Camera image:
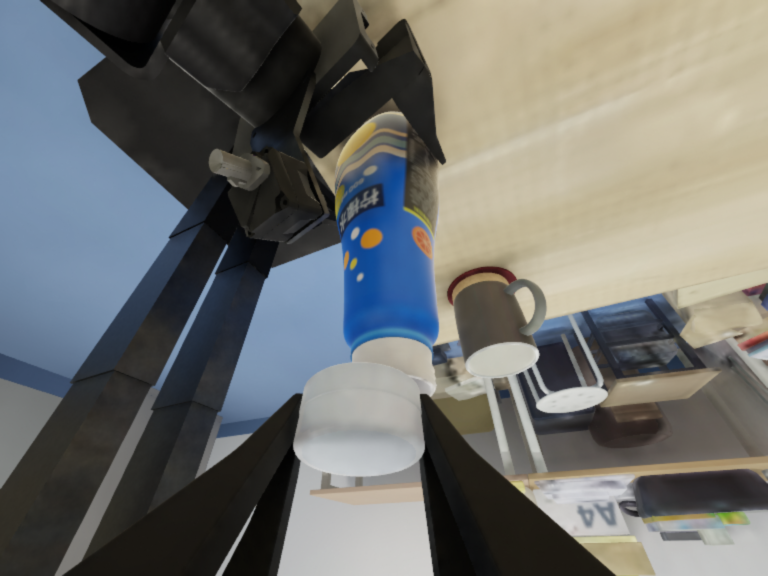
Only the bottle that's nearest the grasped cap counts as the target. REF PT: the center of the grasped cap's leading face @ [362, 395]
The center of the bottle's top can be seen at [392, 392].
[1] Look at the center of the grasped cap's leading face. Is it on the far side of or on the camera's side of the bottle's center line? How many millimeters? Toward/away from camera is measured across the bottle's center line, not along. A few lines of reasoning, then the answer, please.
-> Leading end at [362, 395], bottle at [392, 392]
Gap along the axis ≈ 6.0 mm
Pushed straight on, it lands at [362, 379]
Its miss has a component of 13.3 px towards the camera
Scale that way ≈ 1.06 px/mm
Offset = 13.3 / 1.06 = 12.5 mm
Answer: Camera's side, 12.5 mm

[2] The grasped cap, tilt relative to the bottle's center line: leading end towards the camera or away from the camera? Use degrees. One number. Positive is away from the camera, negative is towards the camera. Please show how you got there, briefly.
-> Leading end at [362, 395]
20 mm back along its center line: [359, 455]
If it were straight, that would be at [360, 458]
The difference has a component of 2.2 px towards the camera
At about 0.76 px/mm, that's 2.2 / 0.76 = 2.9 mm
Its back end leans asin(2.9 / 20) = 8° that way, so its leading end points away from the camera
Answer: 8

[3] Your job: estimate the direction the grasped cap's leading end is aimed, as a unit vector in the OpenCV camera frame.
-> [-0.01, -0.65, 0.76]

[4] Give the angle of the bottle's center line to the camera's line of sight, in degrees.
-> 68°
